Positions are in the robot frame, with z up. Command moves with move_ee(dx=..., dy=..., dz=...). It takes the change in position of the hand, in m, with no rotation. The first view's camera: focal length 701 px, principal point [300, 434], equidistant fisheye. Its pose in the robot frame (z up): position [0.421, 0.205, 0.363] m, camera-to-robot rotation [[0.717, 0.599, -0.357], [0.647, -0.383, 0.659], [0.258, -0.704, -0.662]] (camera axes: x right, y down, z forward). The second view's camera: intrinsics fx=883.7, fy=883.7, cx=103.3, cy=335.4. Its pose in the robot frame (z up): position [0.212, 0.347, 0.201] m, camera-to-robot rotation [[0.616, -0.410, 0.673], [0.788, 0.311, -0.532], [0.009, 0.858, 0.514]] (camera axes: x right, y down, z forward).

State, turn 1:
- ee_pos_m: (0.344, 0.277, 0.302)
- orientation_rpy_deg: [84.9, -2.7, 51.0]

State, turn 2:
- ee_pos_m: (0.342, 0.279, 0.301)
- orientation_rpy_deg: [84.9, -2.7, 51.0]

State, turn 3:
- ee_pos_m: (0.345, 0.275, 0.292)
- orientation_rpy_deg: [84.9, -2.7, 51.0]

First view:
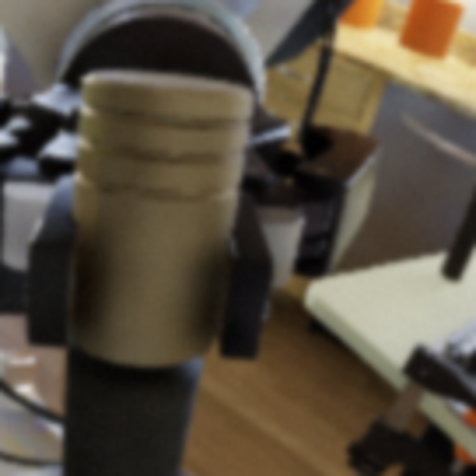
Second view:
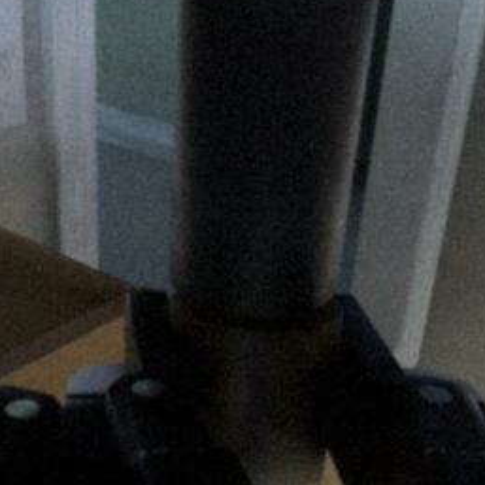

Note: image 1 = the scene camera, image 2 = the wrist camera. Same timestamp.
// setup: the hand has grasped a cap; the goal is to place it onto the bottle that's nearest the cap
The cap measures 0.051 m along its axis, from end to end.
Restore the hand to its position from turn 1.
move_ee(dx=-0.001, dy=0.002, dz=0.010)
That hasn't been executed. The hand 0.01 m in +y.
move_ee(dx=0.000, dy=0.010, dz=0.000)
